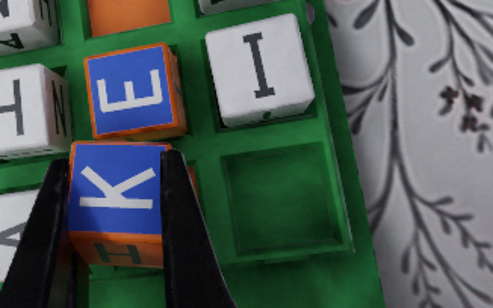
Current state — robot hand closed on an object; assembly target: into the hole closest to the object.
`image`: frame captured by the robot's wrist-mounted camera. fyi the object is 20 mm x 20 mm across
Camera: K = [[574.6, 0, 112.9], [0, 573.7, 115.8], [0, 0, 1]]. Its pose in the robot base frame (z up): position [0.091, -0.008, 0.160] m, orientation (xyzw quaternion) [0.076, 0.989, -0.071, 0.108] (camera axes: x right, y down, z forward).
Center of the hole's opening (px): (155, 215)
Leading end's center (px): (127, 221)
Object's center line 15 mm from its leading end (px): (119, 196)
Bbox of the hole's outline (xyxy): [103, 160, 211, 269]
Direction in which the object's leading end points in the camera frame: [0.12, 0.48, 0.87]
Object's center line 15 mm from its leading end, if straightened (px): (112, 225)
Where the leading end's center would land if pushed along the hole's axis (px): (141, 217)
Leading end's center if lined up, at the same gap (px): (144, 218)

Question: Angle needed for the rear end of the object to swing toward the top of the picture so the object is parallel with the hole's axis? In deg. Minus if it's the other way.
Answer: -22

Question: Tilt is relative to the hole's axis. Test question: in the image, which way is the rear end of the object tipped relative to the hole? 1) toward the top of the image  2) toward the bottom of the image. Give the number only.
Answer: 1

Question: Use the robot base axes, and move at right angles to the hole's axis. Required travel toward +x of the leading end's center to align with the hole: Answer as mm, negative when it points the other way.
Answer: -3.7

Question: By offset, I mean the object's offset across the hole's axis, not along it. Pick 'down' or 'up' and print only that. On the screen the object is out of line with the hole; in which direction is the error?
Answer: down

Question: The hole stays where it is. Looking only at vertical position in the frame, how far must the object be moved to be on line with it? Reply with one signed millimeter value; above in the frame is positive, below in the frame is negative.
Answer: +0.6 mm

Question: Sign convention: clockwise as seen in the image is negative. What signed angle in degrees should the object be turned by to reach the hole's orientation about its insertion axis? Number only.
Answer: 9

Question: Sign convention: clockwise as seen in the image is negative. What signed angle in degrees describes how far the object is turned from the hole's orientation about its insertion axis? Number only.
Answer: -9

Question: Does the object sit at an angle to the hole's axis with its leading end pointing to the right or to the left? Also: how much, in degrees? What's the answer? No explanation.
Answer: 5° left

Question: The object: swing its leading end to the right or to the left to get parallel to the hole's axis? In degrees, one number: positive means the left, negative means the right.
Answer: -5

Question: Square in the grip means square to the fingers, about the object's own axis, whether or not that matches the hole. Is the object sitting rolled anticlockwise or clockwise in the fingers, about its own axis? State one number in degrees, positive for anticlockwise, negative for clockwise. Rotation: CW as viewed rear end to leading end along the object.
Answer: -6

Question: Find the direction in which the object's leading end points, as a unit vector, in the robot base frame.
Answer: [0.14, 0.35, -0.93]

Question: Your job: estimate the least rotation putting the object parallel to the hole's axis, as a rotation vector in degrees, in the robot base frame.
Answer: [-21, 8, 0]

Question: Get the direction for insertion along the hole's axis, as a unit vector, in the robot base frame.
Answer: [0.00, 0.00, -1.00]
